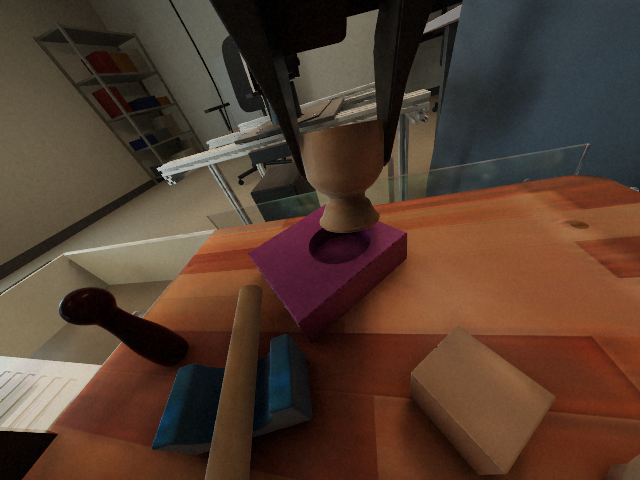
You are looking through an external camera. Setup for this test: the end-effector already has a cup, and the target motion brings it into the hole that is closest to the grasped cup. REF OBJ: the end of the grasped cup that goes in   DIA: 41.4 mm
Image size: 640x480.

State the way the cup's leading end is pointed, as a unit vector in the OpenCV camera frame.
[0.17, 0.88, 0.45]
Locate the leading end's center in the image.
[349, 220]
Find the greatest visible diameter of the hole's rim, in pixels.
63 px
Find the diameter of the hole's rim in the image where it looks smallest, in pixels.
41 px
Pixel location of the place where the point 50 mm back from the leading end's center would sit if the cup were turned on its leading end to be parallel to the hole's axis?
[333, 146]
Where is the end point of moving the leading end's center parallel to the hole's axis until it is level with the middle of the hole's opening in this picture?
[352, 235]
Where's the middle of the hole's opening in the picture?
[338, 240]
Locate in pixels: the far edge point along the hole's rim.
[335, 222]
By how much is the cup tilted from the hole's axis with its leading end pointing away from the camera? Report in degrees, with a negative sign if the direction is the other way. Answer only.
-12
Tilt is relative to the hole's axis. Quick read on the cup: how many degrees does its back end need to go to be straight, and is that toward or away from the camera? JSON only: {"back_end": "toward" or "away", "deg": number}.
{"back_end": "toward", "deg": 12}
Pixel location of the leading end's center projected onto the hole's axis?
[334, 225]
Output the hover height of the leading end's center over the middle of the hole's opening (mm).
14 mm
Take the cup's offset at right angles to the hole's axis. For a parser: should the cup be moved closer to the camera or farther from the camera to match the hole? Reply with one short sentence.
It should be moved closer to the camera.
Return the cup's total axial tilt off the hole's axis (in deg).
13 deg
